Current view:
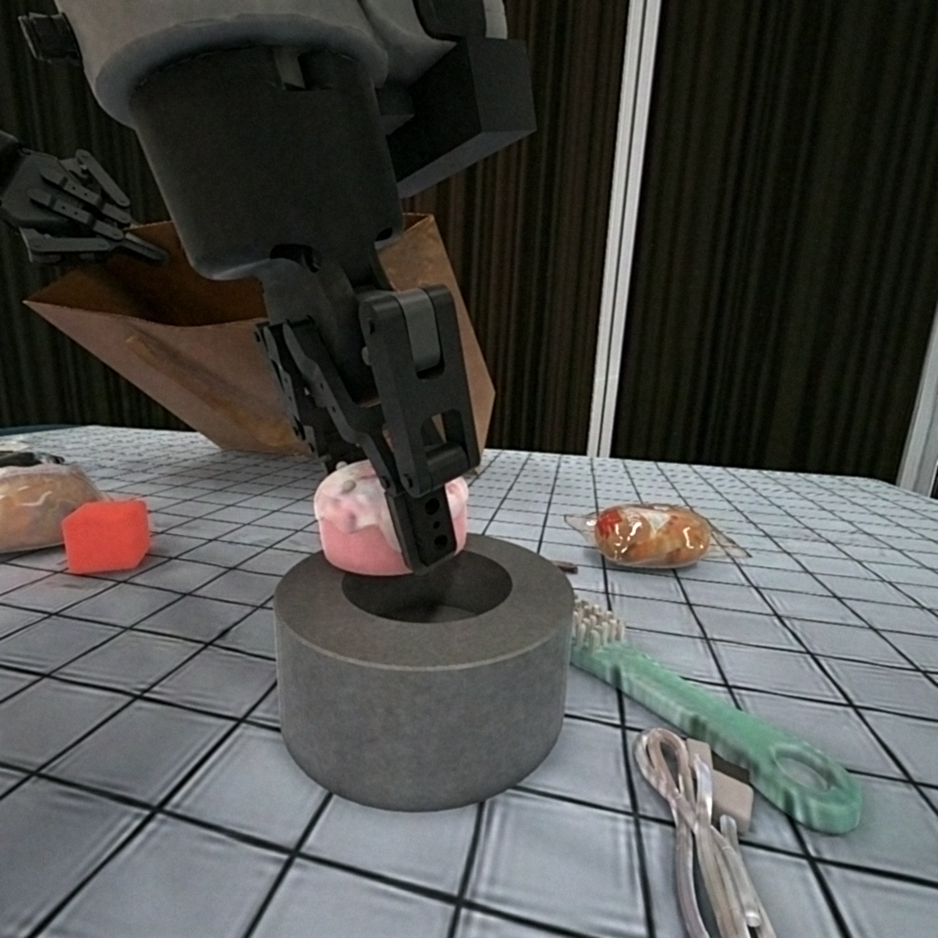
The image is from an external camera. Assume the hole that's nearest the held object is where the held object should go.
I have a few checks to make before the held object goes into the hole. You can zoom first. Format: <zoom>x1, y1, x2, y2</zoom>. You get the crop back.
<zoom>160, 330, 530, 700</zoom>
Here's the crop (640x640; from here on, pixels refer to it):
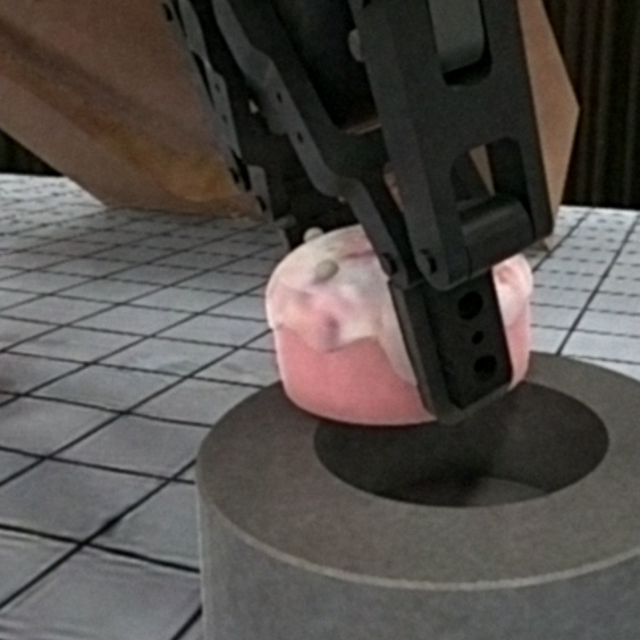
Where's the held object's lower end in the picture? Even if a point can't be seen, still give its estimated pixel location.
(409, 373)
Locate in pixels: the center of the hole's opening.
(463, 429)
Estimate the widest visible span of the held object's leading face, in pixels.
238 px
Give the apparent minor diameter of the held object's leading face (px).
96 px
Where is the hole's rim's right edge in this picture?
(606, 427)
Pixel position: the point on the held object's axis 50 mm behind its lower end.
(395, 189)
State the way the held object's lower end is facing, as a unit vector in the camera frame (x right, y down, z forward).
[0.03, 0.97, 0.26]
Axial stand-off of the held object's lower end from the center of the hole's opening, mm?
3.1 mm
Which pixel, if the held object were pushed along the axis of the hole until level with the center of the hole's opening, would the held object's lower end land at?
(408, 383)
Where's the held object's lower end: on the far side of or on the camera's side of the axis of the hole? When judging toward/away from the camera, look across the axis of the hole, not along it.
Far side
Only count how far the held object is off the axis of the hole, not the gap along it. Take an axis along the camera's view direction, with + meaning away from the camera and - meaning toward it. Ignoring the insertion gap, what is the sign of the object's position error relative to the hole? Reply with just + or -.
+
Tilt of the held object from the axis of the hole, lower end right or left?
Right
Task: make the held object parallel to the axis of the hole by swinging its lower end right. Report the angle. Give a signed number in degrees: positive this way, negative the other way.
-4
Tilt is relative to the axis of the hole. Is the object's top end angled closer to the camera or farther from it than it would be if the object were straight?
It's angled closer to the camera.
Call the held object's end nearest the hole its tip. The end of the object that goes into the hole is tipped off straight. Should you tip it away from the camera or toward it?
toward
